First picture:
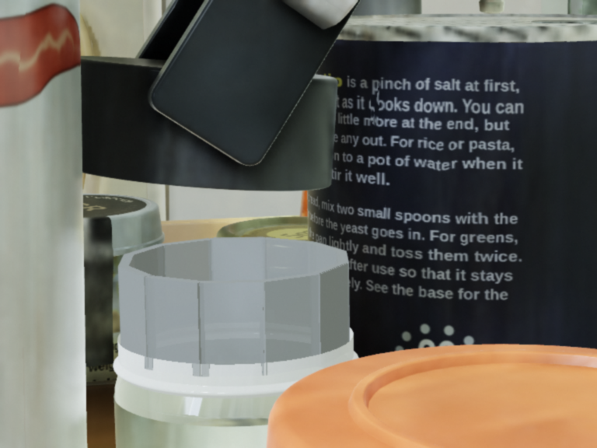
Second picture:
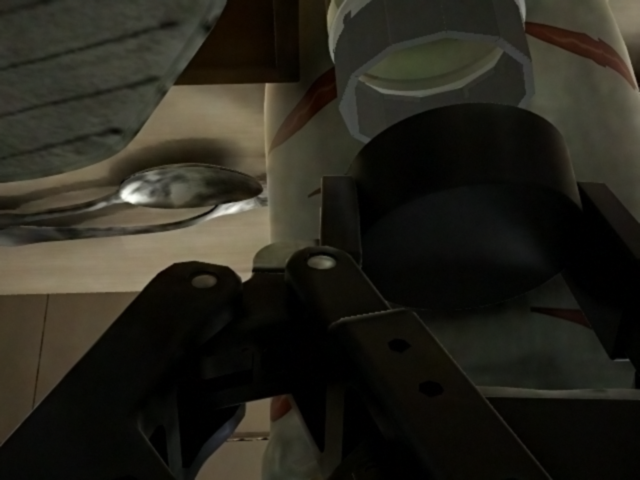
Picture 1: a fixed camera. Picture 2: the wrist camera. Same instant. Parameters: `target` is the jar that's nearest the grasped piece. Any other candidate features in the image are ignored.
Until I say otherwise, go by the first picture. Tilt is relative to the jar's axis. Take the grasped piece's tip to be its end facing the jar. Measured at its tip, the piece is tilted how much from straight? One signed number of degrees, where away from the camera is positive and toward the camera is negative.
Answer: -1.8°
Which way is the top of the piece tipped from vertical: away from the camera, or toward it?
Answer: away
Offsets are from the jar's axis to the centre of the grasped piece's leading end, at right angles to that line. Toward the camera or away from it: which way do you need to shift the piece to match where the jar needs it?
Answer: Away
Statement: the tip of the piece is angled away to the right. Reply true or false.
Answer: false
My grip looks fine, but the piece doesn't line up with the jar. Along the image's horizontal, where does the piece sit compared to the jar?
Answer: To the left of it.
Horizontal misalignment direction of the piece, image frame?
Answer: left
